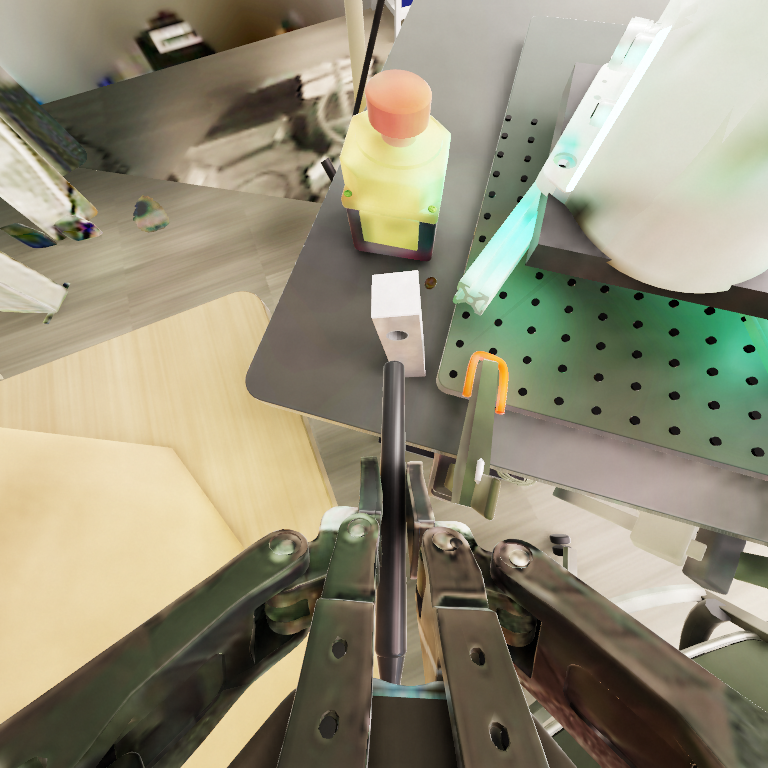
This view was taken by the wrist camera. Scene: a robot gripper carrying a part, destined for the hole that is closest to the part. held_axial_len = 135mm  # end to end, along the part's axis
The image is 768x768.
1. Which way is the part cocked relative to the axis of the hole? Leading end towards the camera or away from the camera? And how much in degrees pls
12 degrees away
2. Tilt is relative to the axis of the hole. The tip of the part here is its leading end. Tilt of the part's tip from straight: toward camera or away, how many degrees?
Away, 12°
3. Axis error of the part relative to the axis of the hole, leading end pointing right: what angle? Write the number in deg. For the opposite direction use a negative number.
+1
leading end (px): (394, 364)
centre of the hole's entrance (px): (397, 335)
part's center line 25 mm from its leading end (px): (393, 407)
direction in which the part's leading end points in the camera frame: [0.02, -0.87, 0.49]
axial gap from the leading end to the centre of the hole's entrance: 18 mm
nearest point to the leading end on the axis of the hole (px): (397, 366)
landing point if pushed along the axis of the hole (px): (393, 333)
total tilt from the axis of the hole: 12 degrees
